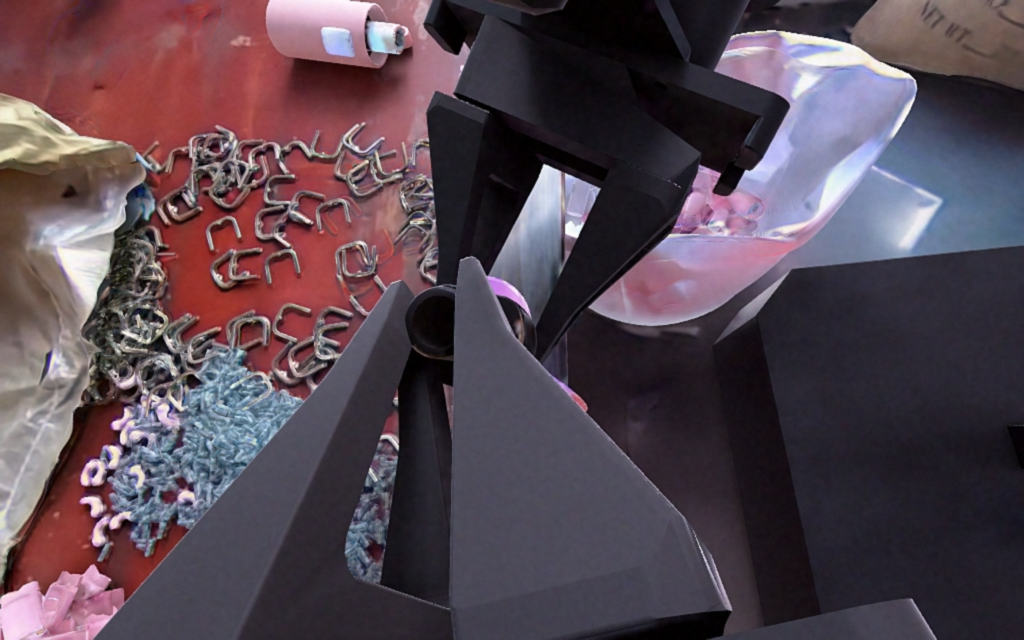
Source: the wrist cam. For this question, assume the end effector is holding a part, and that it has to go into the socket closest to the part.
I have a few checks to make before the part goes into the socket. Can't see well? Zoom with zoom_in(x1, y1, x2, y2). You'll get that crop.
zoom_in(350, 210, 600, 460)
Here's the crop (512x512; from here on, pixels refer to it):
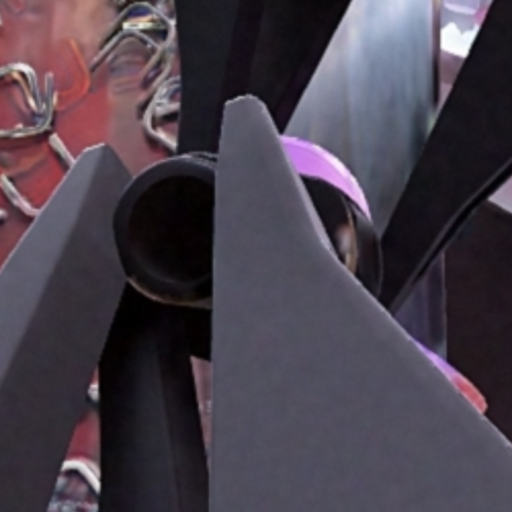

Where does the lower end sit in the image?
(292, 269)

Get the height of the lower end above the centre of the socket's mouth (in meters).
0.0040 m

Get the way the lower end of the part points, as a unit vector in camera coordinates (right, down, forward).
[0.17, 0.12, 0.98]

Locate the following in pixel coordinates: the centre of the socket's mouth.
(269, 230)

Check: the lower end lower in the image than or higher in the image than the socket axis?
lower

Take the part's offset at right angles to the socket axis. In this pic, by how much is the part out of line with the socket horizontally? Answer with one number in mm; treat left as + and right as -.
-4.1 mm

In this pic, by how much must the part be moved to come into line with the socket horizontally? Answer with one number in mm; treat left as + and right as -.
+4.1 mm

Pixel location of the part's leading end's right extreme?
(384, 266)

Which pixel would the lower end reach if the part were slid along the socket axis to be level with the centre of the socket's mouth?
(296, 274)

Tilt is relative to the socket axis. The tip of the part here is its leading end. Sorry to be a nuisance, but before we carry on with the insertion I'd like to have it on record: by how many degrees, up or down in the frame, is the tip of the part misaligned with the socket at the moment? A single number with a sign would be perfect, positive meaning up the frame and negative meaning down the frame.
+8°

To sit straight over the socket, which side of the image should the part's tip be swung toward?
Left

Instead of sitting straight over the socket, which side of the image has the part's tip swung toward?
Right

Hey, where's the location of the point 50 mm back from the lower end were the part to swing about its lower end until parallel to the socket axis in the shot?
(219, 161)
